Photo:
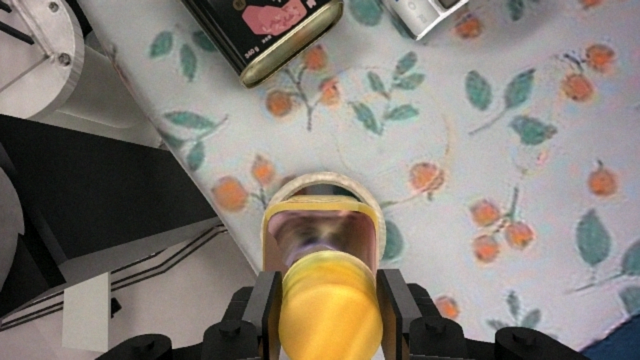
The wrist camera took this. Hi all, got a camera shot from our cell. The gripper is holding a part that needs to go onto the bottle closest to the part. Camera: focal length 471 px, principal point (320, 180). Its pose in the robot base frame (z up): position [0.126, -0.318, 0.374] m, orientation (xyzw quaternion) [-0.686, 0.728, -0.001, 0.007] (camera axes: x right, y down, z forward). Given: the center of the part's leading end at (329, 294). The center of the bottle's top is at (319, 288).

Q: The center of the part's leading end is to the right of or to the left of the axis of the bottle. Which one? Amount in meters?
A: right, 0.0035 m

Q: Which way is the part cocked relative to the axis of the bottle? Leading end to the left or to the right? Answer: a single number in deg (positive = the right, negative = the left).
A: -1

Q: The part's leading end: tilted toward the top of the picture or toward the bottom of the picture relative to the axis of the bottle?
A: up

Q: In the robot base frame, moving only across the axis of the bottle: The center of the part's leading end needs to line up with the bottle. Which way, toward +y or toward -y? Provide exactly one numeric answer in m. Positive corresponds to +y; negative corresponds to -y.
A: 0.0035

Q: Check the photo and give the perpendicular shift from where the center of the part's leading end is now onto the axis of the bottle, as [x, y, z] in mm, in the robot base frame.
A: [0.3, 3.5, 0.0]

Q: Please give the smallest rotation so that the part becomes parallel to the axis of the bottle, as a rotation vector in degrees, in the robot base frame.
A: [0, 17, 0]

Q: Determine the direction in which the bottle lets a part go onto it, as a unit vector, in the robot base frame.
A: [0.00, 0.00, -1.00]
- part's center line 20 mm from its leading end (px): (330, 329)
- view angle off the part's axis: 30 deg

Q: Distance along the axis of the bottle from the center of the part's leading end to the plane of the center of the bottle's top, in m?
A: Can't tell exactly when looking along the axis: roughly 0.0070 to 0.0250 m. A look from the side would help.
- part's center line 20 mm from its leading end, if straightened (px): (330, 310)
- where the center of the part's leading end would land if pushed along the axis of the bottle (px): (329, 288)
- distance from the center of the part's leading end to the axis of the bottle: 0.0035 m
